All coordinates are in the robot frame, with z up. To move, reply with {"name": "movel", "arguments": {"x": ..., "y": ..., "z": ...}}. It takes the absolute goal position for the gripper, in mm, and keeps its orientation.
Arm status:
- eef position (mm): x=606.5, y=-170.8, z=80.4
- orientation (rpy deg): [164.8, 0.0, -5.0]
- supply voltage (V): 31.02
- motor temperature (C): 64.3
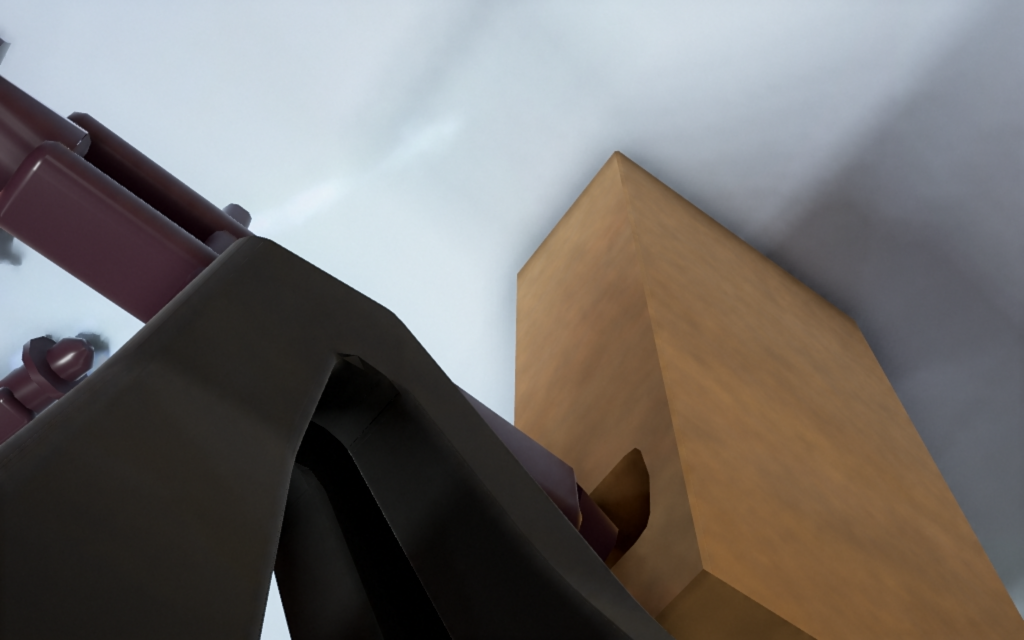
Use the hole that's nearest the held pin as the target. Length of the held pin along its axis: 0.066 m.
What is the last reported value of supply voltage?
31.02 V
